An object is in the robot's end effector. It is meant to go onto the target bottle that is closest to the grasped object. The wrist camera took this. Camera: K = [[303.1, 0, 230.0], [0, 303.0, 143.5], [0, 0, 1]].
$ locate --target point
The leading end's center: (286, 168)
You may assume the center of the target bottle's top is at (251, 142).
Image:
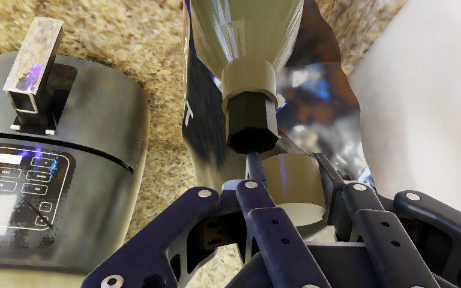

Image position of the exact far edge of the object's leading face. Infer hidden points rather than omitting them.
(286, 182)

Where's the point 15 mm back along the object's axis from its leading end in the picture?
(289, 195)

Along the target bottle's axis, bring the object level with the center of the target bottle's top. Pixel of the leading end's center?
(285, 154)

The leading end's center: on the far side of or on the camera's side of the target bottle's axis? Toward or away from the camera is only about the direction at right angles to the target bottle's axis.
Far side

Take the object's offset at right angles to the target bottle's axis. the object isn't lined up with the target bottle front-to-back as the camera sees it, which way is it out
back, away from the camera

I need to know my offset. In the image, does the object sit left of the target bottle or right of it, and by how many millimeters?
Right of it, 16.5 mm

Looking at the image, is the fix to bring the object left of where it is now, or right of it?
The fix is to bring it left.

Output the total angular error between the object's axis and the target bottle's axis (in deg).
1
